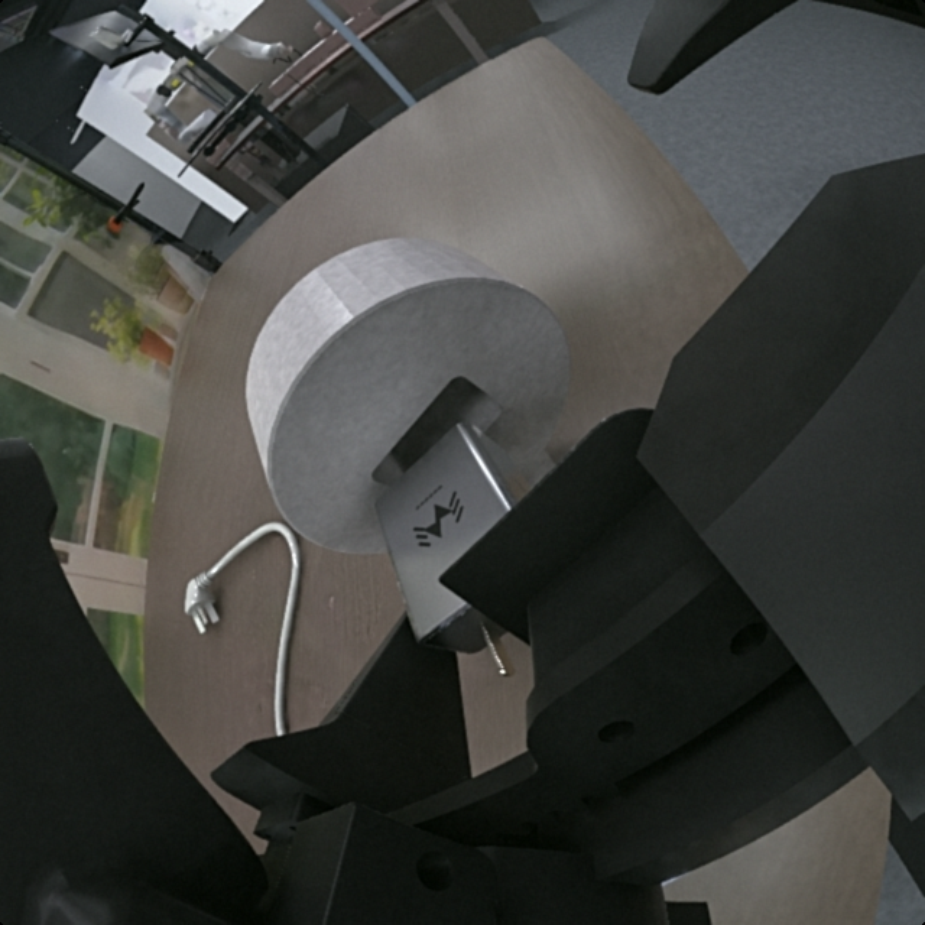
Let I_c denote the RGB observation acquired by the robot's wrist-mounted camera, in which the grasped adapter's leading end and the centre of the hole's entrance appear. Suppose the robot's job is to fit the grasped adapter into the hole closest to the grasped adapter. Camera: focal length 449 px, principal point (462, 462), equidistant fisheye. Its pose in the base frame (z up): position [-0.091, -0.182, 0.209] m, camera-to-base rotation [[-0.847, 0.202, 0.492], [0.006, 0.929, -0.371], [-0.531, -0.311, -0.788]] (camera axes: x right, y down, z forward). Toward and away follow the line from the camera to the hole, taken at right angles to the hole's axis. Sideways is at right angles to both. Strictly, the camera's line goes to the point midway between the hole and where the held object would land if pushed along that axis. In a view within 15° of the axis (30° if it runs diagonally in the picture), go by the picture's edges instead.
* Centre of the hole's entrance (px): (438, 441)
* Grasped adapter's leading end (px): (441, 479)
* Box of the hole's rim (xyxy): [366, 372, 506, 498]
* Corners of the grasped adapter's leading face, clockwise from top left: (369, 505), (463, 415), (511, 455), (424, 532)
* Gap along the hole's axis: 8.3 mm
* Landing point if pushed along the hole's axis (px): (430, 463)
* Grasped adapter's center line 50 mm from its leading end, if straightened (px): (528, 599)

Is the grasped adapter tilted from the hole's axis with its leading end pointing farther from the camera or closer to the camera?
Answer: Farther

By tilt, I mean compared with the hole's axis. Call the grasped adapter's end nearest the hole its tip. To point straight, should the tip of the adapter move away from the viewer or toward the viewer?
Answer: toward

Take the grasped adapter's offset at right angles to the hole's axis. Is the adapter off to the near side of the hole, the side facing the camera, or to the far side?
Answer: far

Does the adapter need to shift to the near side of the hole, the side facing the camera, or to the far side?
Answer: near

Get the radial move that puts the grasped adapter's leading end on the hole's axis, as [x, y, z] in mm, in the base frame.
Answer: [-6.7, -4.8, 4.5]

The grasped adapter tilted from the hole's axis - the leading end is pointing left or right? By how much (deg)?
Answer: Right, 7°

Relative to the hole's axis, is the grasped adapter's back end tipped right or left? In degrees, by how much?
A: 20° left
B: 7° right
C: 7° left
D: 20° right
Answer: C

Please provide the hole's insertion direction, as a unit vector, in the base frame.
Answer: [0.58, -0.81, 0.00]

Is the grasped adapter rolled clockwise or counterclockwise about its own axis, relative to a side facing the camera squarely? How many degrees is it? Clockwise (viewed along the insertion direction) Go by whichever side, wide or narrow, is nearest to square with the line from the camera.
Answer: Counterclockwise, 24°

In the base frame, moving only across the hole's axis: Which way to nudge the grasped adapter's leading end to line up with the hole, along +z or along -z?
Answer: +z

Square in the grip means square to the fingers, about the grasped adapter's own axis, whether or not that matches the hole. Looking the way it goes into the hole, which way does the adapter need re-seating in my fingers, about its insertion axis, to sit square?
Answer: Counterclockwise

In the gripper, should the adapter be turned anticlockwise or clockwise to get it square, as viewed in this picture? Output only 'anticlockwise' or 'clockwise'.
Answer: anticlockwise

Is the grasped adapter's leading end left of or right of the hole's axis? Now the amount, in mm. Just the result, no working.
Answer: Left, 6.7 mm

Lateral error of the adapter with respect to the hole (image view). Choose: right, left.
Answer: Left
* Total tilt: 11°
